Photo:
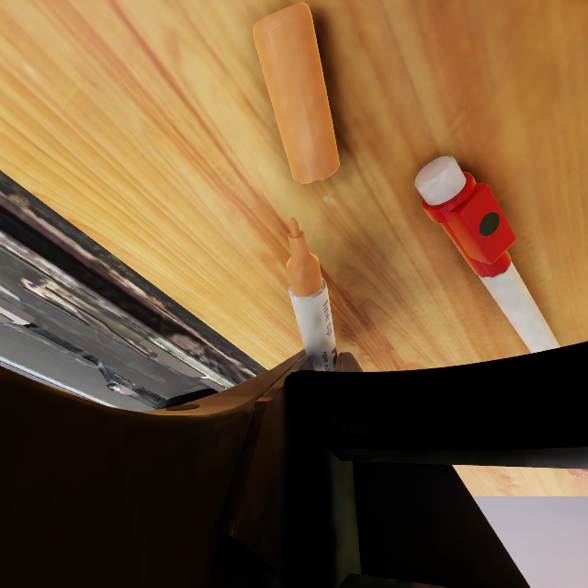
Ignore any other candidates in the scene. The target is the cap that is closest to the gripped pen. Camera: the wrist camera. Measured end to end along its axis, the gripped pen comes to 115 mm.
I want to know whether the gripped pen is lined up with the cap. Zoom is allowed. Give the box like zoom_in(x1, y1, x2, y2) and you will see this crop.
zoom_in(210, 140, 390, 320)
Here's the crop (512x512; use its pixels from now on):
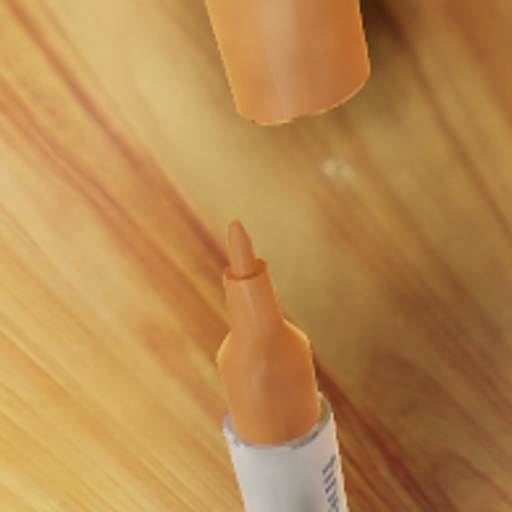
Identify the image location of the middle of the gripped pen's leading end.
(235, 222)
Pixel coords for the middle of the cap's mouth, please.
(303, 95)
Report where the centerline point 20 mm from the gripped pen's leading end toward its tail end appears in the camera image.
(270, 387)
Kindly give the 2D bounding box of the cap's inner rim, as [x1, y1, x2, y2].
[249, 69, 360, 122]
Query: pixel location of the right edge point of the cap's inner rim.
(360, 76)
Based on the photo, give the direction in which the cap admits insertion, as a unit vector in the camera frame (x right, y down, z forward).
[-0.29, -0.70, -0.65]
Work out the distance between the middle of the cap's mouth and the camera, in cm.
8.0 cm
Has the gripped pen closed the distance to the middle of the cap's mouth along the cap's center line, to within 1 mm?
No
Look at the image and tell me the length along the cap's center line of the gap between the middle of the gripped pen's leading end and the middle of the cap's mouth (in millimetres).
6.7 mm
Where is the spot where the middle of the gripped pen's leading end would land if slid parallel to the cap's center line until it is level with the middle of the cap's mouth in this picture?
(212, 156)
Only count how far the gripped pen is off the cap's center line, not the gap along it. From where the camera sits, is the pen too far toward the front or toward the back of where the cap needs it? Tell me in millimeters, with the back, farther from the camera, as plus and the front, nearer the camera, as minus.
-7.4 mm
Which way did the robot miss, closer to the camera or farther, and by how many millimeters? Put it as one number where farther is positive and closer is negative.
-7.4 mm
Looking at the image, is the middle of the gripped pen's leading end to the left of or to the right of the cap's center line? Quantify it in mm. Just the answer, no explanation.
Left, 9.4 mm
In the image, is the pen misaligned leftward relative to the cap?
Yes
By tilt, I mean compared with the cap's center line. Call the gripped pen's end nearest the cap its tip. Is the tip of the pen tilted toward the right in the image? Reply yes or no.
yes
